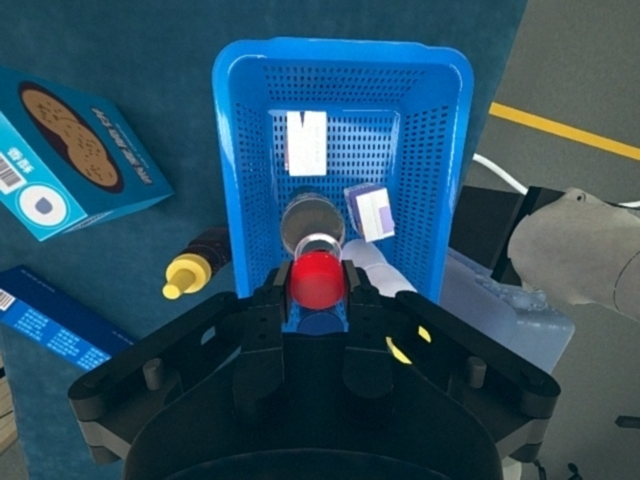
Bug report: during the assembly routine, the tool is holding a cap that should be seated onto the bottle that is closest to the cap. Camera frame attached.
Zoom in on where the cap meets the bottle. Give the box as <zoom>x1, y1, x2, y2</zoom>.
<zoom>280, 210, 380, 310</zoom>
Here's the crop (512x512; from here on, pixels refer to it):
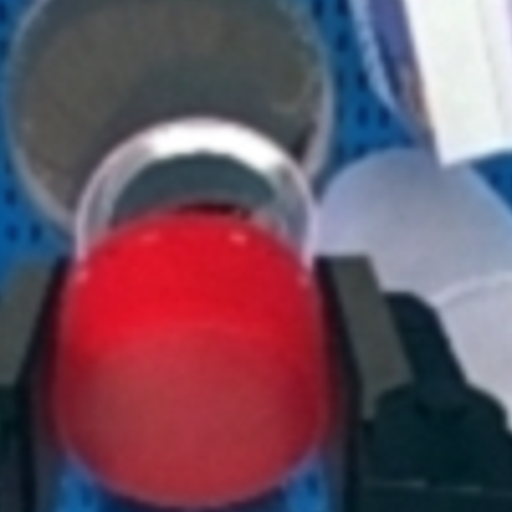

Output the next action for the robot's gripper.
Swing the cap's tail end 7 deg to the right and 14 deg toward the viewer, pivoting on its leading end. Shift the cap 0.3 cm to the right. Then slide it straight on.
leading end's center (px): (191,317)
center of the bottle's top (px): (208,284)
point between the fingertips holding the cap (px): (192,348)
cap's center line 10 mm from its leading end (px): (191,375)
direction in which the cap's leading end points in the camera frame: [-0.01, -0.54, 0.84]
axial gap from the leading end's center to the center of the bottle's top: 0.9 cm
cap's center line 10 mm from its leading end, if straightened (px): (198,355)
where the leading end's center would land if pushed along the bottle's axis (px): (185,286)
